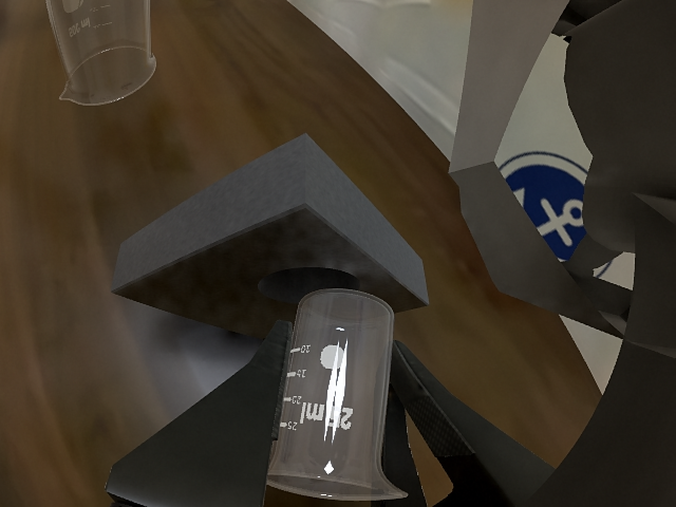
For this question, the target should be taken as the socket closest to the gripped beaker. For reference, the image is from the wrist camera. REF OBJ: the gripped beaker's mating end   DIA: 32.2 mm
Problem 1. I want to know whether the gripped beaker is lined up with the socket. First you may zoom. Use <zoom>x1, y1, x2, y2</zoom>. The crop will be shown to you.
<zoom>120, 150, 470, 500</zoom>
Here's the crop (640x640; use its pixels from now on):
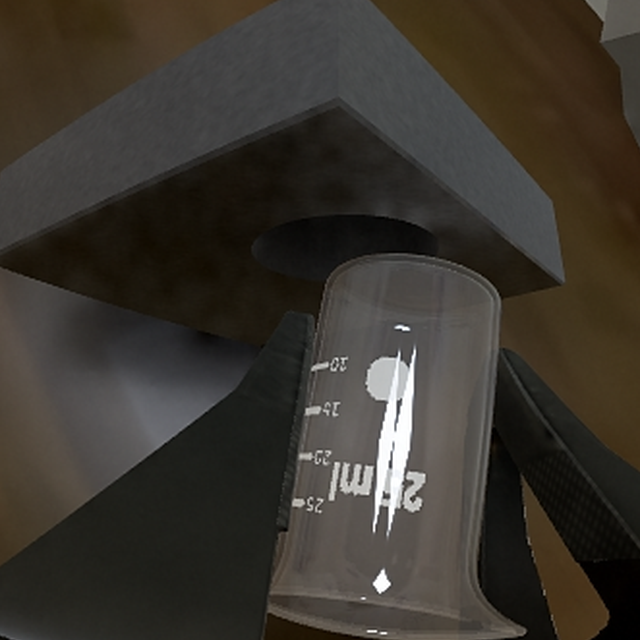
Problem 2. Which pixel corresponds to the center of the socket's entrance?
[345, 252]
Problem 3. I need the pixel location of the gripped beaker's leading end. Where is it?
[415, 285]
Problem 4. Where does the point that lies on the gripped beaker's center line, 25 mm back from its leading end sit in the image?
[396, 418]
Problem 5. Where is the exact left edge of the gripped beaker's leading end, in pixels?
[333, 274]
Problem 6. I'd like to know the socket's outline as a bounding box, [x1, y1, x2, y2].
[251, 214, 439, 281]
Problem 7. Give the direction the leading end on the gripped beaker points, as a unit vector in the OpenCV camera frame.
[0.13, -0.85, 0.51]
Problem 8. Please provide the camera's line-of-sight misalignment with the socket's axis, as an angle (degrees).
69°
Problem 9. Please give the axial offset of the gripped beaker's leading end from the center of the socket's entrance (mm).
5 mm
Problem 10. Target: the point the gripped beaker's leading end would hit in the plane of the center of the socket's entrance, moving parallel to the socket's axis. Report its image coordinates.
[413, 258]
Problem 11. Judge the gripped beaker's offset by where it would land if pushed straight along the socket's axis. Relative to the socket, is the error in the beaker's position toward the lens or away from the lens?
Away from the lens
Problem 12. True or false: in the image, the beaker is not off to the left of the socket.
True
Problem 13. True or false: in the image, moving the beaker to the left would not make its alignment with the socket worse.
True
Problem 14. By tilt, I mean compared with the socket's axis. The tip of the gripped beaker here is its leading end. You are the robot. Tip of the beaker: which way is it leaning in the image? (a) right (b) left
a
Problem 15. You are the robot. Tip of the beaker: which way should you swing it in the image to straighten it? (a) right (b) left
b
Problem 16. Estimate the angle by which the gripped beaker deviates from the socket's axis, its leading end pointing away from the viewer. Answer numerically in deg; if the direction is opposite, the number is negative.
5
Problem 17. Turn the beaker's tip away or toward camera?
toward
